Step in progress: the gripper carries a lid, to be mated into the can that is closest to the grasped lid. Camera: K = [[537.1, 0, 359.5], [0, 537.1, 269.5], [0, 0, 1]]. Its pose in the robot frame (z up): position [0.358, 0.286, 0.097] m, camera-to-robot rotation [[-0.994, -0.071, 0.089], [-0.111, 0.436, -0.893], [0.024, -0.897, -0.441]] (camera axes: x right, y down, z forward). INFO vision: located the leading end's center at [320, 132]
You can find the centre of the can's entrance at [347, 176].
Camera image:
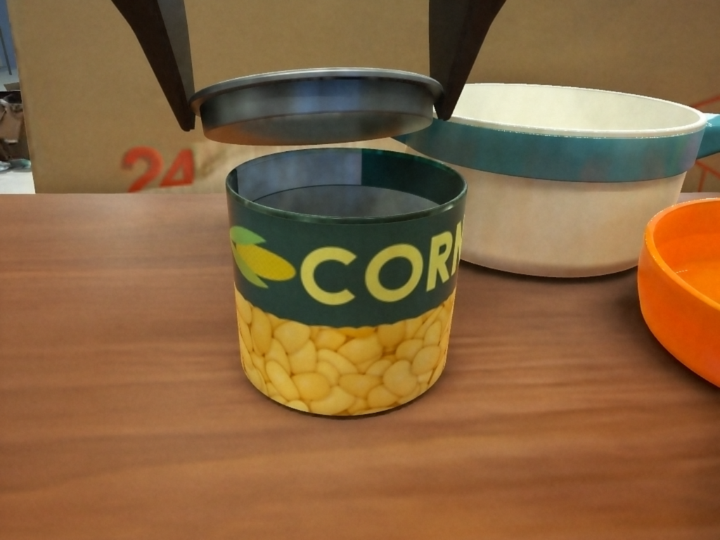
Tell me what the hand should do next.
Tilt the lid's top 4° right and 19° to the near side, pivoting on its leading end. Move the lid 7.2 mm right and 5.2 mm to the near side. Then push it straight in.

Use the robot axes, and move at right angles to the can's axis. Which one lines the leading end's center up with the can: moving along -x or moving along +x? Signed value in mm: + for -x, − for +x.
+7.9

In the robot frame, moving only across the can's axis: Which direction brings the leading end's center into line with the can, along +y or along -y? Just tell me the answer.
+y

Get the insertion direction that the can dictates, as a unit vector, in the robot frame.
[0.00, 0.00, -1.00]

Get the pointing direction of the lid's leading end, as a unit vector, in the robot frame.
[-0.12, 0.31, -0.94]

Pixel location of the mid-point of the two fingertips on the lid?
[316, 112]

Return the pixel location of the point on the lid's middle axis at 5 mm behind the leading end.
[318, 113]

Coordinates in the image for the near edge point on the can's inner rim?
[350, 217]

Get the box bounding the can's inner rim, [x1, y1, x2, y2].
[230, 148, 463, 216]

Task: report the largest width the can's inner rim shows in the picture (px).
233 px

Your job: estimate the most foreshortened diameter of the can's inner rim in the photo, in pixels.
68 px

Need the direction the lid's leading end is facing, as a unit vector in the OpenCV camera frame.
[0.07, 0.99, 0.13]

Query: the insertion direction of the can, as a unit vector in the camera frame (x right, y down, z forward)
[-0.02, 0.90, 0.44]

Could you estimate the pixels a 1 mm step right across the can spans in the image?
3.8

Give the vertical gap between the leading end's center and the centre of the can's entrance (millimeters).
10.4 mm

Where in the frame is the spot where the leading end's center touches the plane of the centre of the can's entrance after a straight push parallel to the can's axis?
[320, 170]

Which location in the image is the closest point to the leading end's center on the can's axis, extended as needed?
[347, 137]
